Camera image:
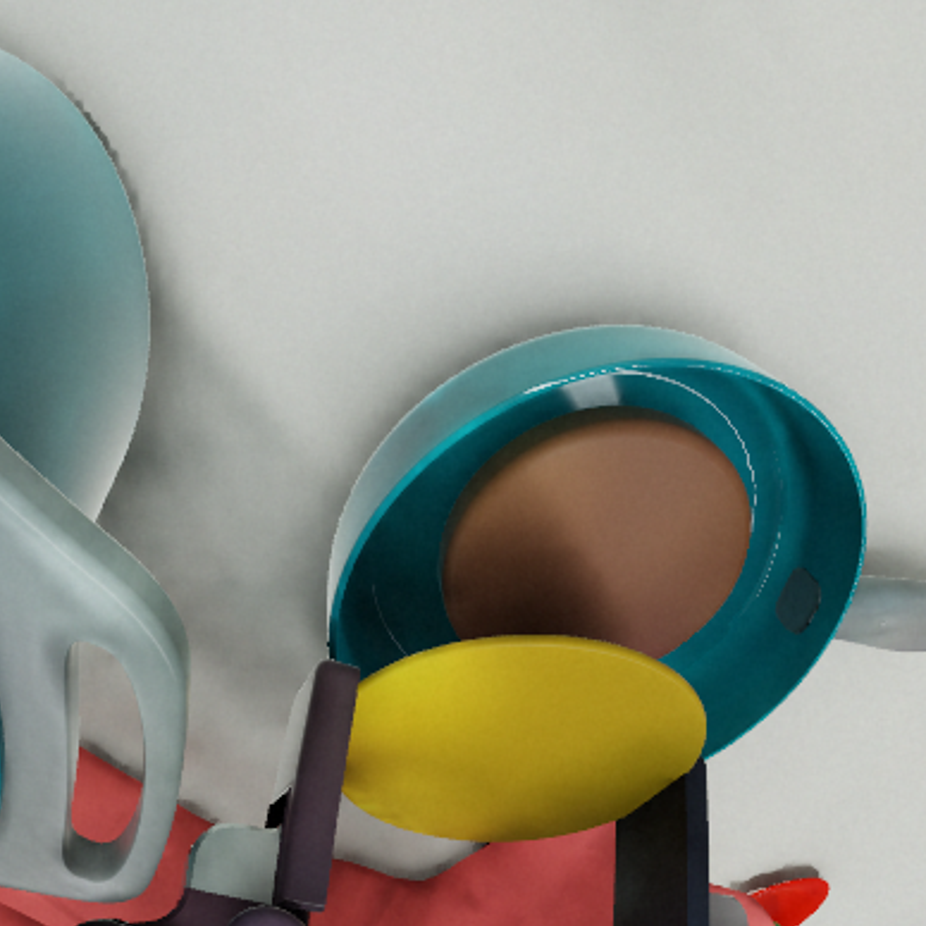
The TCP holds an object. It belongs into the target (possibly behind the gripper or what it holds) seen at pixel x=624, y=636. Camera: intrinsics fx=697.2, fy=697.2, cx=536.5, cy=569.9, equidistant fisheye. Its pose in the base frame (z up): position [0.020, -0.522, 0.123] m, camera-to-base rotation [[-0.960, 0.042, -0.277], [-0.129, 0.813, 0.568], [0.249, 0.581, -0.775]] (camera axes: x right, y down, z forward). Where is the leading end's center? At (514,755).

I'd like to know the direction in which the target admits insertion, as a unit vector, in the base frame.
[0.00, 0.00, -1.00]

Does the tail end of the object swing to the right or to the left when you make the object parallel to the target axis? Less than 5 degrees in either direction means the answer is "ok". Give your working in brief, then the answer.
Leading end at (514,755)
10 mm back along its center line: (517,806)
If it were straight, that would be at (528,801)
The difference has a component of 12.4 px to the left
At about 5.99 px/mm, that's 12.4 / 5.99 = 2.1 mm
Its tail end leans asin(2.1 / 10) = 12° that way, so its leading end points to the right
Answer: right

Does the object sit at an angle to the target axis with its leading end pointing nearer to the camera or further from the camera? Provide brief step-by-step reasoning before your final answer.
Leading end at (514,755)
10 mm back along its center line: (517,806)
If it were straight, that would be at (528,801)
The difference has a component of 2.3 px further from the camera
At about 3.35 px/mm, that's 2.3 / 3.35 = 0.7 mm
Its tail end leans asin(0.7 / 10) = 4° that way, so its leading end points nearer to the camera
Answer: nearer

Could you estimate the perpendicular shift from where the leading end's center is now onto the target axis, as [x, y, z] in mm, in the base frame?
[-25.6, -8.8, 0.0]

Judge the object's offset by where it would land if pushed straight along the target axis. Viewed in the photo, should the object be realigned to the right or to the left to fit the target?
Right

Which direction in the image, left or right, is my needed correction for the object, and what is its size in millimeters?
Right, 27.0 mm

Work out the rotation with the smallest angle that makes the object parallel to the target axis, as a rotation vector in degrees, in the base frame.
[9, -9, 0]

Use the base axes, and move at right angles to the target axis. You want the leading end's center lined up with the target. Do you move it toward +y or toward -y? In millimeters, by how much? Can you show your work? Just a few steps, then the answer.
Move to the right ≈ 27.0 mm, along [-0.91, -0.41, 0.00]
Move further from the camera ≈ 2.5 mm, along [-0.41, 0.91, 0.00]
y: 27.0 × -0.41 + 2.5 × 0.91 = -8.8 mm
Answer: 8.8 mm -y
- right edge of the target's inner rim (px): (861,534)
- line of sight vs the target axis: 47 degrees
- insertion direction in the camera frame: [-0.25, -0.58, 0.78]
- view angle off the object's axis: 59 degrees
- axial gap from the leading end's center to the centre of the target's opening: 18.8 mm
